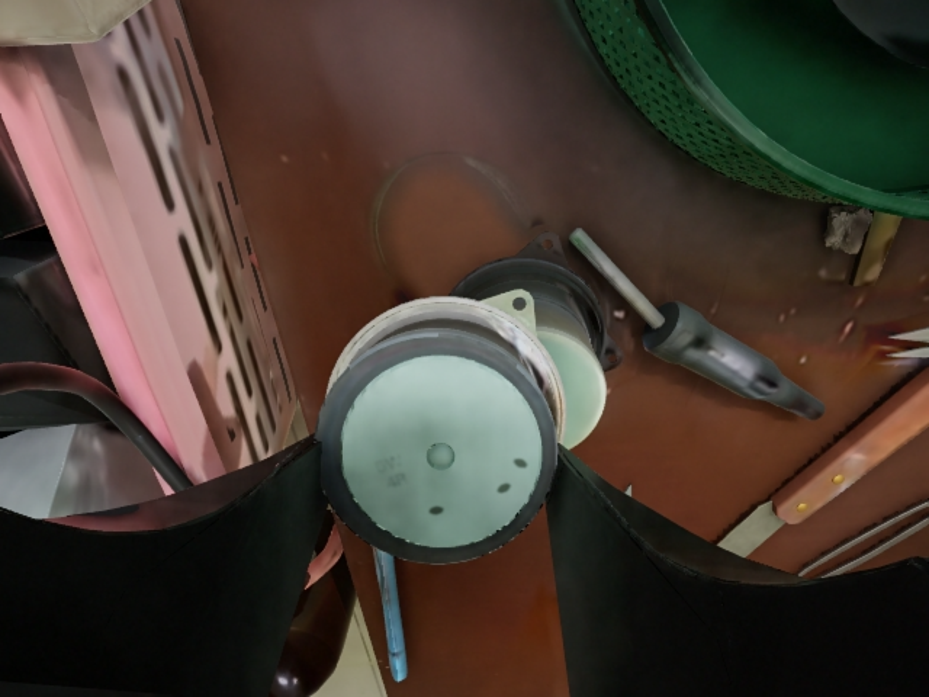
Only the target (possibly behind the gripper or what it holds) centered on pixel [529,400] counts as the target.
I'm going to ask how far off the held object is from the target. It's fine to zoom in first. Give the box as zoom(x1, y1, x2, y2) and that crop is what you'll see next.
zoom(170, 167, 700, 697)
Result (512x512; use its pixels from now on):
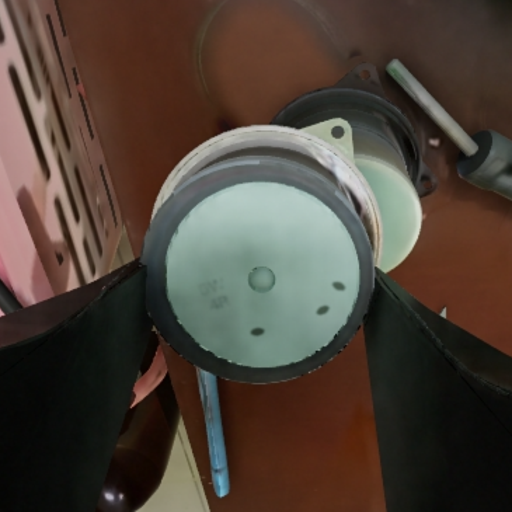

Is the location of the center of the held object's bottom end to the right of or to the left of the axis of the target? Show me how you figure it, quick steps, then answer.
Leading end at (267, 238), target at (347, 226)
Gap along the axis ≈ 20.7 mm
Pushed straight on, it lands at (270, 208)
Its miss has a component of 76.7 px to the left
Scale that way ≈ 2.67 px/mm
Offset = 76.7 / 2.67 = 28.7 mm
Answer: Left

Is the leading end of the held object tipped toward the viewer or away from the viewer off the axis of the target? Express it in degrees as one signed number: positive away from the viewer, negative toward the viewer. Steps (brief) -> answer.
Leading end at (267, 238)
30 mm back along its center line: (261, 272)
If it were straight, that would be at (259, 296)
The difference has a component of 22.1 px toward the viewer
At about 2.95 px/mm, that's 22.1 / 2.95 = 7.5 mm
Its tail end leans asin(7.5 / 30) = 14° that way, so its leading end points away from the viewer
Answer: 14

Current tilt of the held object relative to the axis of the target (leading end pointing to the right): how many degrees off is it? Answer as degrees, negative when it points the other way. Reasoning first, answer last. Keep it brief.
Leading end at (267, 238)
30 mm back along its center line: (261, 272)
If it were straight, that would be at (259, 296)
The difference has a component of 3.5 px to the right
At about 3.61 px/mm, that's 3.5 / 3.61 = 1.0 mm
Its tail end leans asin(1.0 / 30) = 2° that way, so its leading end points to the left
Answer: -2

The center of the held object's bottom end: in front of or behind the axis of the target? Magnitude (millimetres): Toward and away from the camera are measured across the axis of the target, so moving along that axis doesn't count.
In front, 8.4 mm

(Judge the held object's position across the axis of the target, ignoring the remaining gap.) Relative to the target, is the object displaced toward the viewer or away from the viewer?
Toward the viewer
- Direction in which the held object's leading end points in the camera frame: [0.01, -0.18, 0.98]
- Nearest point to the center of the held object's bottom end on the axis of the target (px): (353, 257)
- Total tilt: 15°
